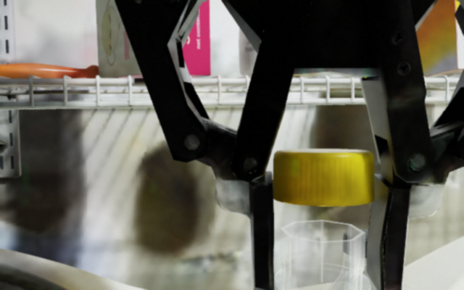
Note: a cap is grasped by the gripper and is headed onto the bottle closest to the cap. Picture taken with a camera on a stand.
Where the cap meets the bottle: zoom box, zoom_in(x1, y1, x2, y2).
zoom_in(240, 120, 410, 290)
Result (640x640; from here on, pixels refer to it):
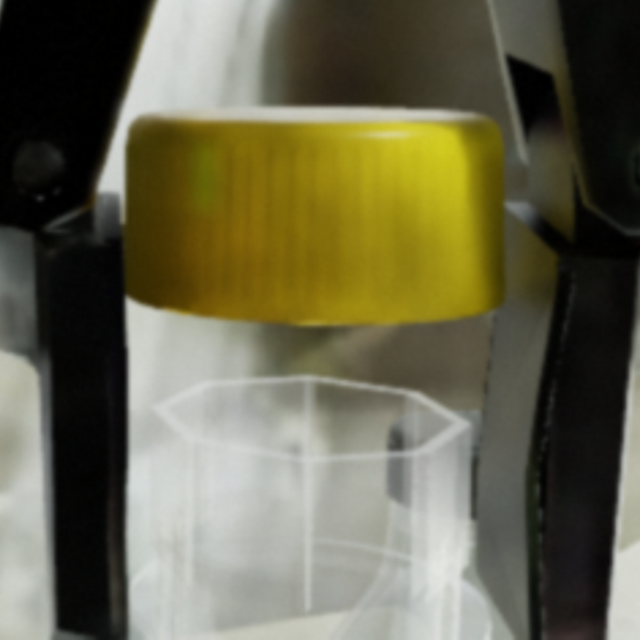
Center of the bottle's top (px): (308, 414)
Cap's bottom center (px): (310, 295)
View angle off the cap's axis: 82°
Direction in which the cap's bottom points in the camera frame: [0.00, 1.00, 0.03]
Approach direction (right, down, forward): [0.00, 1.00, 0.09]
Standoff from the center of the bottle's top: 11.1 mm
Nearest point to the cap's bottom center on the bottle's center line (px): (310, 297)
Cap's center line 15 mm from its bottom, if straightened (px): (312, 134)
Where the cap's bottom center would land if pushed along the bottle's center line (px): (308, 412)
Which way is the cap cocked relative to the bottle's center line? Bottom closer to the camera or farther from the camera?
Closer
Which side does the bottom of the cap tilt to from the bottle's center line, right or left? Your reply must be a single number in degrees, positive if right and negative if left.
1
